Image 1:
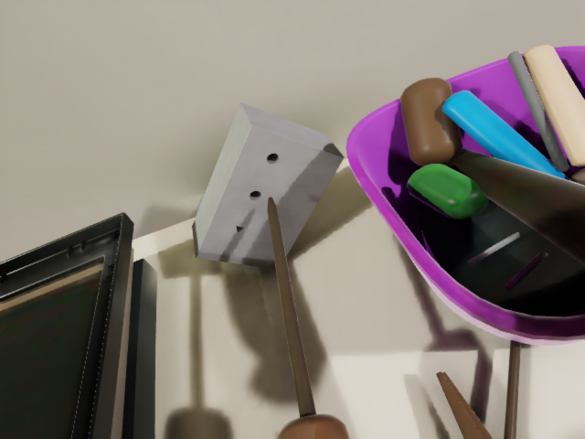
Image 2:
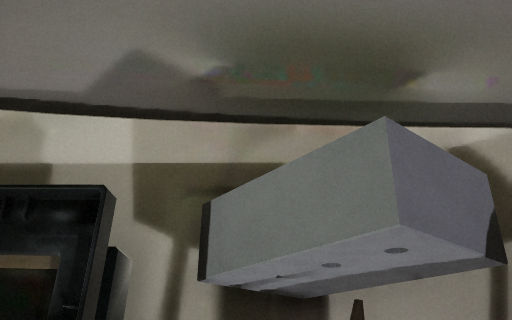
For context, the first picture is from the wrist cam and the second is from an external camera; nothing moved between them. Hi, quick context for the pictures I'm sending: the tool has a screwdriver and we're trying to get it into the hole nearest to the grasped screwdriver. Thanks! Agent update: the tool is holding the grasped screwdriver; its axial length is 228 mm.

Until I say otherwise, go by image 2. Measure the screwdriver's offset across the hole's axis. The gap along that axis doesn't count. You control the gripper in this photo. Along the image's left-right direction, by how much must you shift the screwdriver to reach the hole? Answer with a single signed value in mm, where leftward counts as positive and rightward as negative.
+7 mm

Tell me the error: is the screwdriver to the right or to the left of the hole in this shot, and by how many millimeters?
To the right, 7 millimeters

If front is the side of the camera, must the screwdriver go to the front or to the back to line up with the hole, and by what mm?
To the back, 1 mm.

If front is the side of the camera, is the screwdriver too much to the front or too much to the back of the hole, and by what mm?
Too much to the front, 1 mm.

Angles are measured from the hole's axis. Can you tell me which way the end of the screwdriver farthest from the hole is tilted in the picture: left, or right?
Left

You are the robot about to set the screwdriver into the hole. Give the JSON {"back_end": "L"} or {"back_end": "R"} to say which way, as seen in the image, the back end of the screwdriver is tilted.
{"back_end": "L"}
